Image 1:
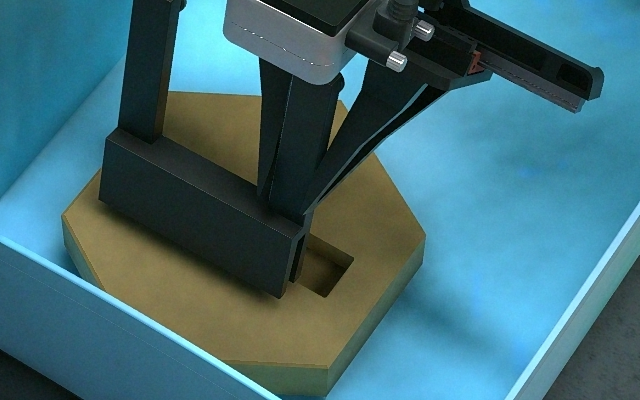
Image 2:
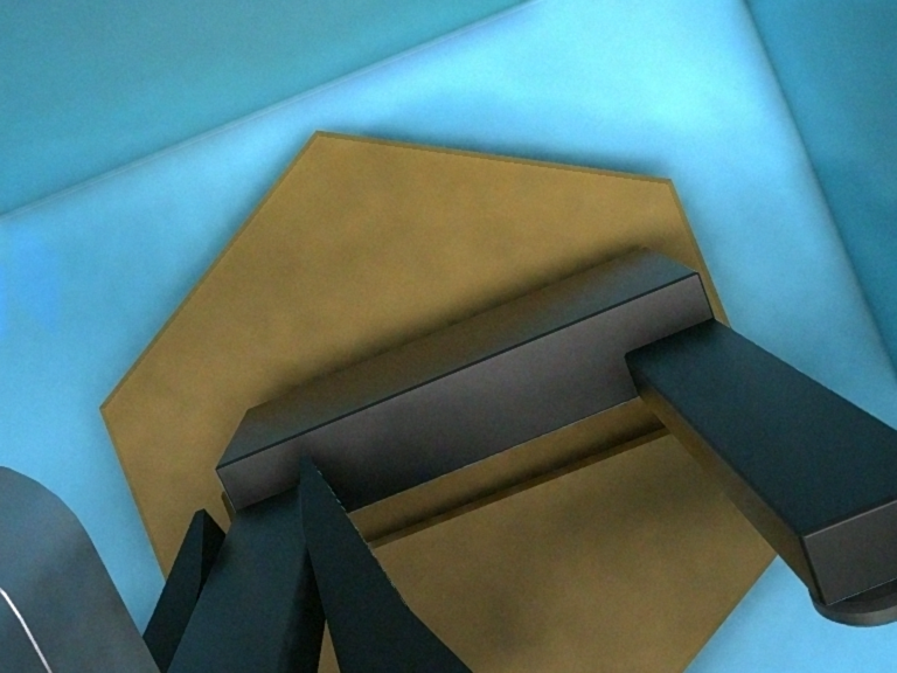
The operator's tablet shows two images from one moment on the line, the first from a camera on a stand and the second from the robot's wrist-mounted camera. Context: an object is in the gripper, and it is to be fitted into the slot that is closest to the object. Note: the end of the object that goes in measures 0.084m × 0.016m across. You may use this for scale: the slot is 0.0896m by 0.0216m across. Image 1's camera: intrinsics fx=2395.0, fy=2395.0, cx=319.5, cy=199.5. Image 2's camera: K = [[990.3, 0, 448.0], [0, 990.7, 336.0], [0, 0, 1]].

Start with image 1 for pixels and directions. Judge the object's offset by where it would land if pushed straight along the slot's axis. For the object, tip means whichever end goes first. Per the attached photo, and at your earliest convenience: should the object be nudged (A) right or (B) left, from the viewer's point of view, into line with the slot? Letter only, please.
A
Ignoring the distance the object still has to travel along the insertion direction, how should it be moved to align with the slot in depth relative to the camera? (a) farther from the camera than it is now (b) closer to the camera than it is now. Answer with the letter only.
a
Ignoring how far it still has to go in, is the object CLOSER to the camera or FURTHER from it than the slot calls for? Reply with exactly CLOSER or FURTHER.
CLOSER
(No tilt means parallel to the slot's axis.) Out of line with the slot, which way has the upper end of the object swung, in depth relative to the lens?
Away from the lens
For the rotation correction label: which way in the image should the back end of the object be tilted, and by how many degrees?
Left, 7°
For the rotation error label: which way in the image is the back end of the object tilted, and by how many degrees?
Right, 7°
